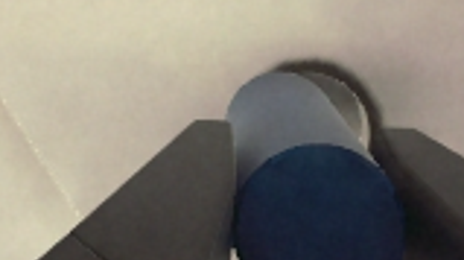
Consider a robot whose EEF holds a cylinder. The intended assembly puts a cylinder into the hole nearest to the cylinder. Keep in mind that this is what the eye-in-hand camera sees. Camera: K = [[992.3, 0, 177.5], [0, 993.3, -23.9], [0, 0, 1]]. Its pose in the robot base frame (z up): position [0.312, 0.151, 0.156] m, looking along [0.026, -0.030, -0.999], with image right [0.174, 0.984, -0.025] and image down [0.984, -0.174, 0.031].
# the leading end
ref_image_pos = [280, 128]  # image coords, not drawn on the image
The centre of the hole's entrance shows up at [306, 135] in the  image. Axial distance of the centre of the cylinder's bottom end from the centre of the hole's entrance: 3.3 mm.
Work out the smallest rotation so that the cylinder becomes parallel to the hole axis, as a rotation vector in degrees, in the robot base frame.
[0, 0, 0]
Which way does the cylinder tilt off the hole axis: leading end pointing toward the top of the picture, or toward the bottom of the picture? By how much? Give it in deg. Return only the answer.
0 degrees
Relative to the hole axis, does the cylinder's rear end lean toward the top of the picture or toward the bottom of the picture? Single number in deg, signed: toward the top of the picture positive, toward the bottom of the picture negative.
0
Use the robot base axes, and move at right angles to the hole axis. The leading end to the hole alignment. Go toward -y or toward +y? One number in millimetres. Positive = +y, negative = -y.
4
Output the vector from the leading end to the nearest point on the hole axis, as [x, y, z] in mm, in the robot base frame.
[2.3, 3.7, 0.0]
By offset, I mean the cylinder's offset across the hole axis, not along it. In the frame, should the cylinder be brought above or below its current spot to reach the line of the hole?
Below
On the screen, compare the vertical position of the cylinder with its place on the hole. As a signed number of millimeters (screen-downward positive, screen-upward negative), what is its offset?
-2 mm
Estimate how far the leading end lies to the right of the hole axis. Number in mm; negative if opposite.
-4
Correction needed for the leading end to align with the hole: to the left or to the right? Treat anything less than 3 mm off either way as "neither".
right
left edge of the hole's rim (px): [242, 135]
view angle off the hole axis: 12 degrees
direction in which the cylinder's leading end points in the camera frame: [0.03, -0.04, 1.00]
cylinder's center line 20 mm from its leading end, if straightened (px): [293, 159]
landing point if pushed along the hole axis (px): [278, 124]
